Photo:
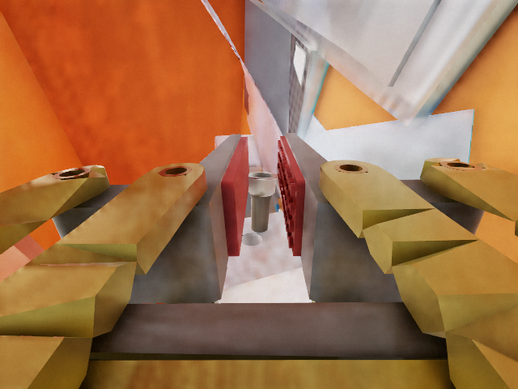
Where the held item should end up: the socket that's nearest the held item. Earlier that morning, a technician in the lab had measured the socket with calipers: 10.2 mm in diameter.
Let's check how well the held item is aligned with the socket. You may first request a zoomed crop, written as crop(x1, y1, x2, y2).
crop(200, 160, 300, 260)
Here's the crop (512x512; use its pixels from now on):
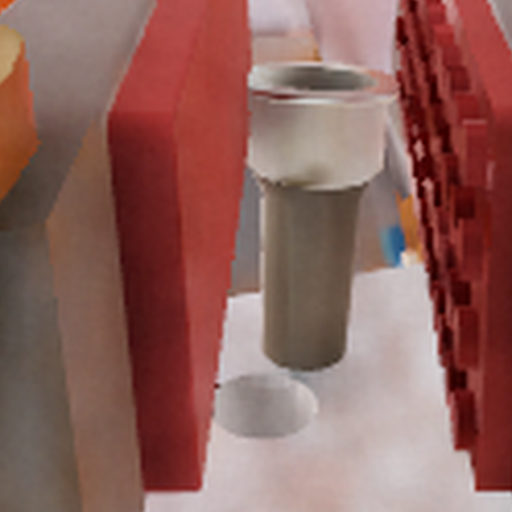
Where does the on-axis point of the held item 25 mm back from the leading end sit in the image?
(316, 104)
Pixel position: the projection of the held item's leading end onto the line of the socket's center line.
(263, 385)
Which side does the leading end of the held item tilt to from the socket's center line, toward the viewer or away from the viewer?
toward
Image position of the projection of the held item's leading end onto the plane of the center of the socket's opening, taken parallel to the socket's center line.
(302, 374)
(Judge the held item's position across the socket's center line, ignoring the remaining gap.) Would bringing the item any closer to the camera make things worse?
No
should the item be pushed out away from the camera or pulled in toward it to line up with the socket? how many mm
pulled in toward the camera, 5.0 mm
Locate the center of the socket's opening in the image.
(263, 405)
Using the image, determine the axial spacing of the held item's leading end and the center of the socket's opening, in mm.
2.3 mm
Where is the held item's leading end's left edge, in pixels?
(260, 353)
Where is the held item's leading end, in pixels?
(303, 355)
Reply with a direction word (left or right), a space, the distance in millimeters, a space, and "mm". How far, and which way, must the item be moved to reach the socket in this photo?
left 3.7 mm
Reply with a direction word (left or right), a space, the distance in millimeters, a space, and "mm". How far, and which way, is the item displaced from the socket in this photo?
right 3.7 mm
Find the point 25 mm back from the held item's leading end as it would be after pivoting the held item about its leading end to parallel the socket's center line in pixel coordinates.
(311, 118)
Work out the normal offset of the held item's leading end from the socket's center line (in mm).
6.2 mm
